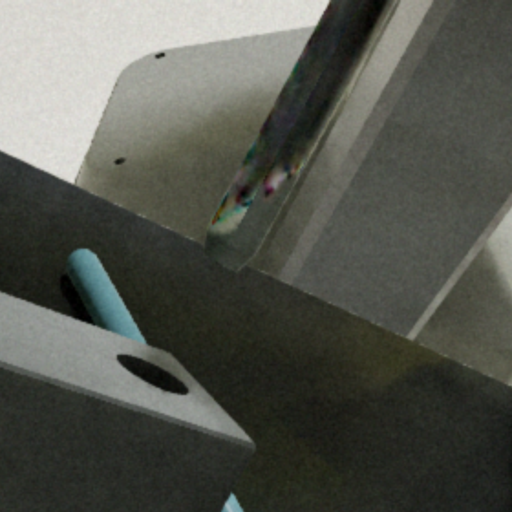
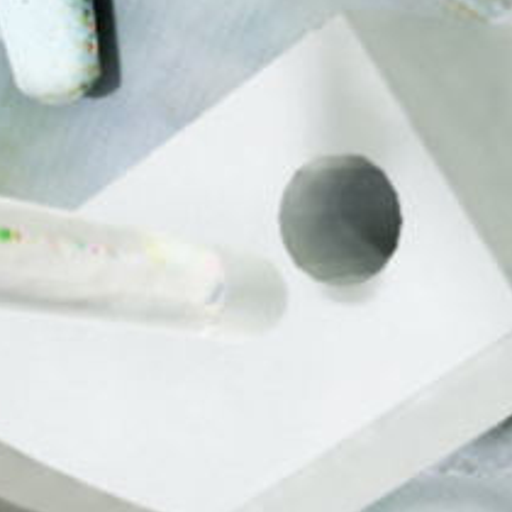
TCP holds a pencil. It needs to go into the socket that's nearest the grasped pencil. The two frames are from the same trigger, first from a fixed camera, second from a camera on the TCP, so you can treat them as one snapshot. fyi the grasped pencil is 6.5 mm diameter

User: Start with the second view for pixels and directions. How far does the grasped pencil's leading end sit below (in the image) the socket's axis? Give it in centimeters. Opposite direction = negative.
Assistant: 0.51

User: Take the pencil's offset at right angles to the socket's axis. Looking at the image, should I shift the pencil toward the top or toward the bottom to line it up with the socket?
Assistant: Shift it toward the top of the image.

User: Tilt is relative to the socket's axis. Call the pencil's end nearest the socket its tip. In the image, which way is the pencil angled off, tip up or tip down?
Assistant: Tip down

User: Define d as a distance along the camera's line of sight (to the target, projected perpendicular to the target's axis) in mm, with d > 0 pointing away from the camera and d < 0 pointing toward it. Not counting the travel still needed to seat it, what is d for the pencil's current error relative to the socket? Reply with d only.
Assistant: -0.7

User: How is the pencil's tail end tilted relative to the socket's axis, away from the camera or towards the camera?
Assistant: towards

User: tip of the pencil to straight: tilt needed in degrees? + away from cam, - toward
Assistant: -2.5°
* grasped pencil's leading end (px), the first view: [219, 263]
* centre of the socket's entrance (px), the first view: [152, 374]
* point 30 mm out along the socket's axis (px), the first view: [265, 152]
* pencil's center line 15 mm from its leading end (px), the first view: [283, 146]
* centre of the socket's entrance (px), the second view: [339, 219]
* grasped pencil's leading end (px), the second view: [259, 298]
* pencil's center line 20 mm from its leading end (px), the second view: [128, 276]
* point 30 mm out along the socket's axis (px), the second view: [152, 235]
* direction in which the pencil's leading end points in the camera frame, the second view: [0.46, 0.10, 0.88]
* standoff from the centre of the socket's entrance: 1.67 cm
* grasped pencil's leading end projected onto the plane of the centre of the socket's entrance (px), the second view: [355, 284]
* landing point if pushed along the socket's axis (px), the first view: [156, 386]
